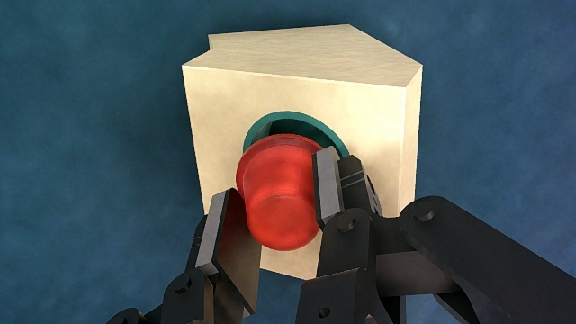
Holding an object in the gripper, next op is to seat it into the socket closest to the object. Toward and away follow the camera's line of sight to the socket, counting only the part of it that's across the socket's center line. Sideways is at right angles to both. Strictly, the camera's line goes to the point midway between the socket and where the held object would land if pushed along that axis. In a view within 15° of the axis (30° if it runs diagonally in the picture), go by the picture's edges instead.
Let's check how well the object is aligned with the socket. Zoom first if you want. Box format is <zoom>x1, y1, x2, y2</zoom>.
<zoom>160, 50, 400, 290</zoom>
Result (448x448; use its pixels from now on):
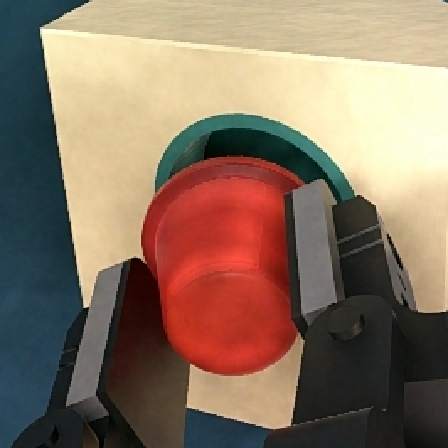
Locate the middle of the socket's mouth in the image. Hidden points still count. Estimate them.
[255, 220]
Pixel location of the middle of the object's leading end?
[235, 238]
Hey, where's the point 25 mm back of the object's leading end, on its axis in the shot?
[231, 320]
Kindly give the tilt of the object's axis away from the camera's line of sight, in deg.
32°
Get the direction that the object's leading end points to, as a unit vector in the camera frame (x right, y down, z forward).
[0.02, -0.50, 0.87]
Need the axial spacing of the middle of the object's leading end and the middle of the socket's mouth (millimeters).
8.2 mm
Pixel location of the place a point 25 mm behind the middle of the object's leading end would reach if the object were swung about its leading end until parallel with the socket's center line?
[169, 311]
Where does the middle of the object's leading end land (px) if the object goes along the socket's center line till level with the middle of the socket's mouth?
[254, 217]
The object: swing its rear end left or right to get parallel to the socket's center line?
Left
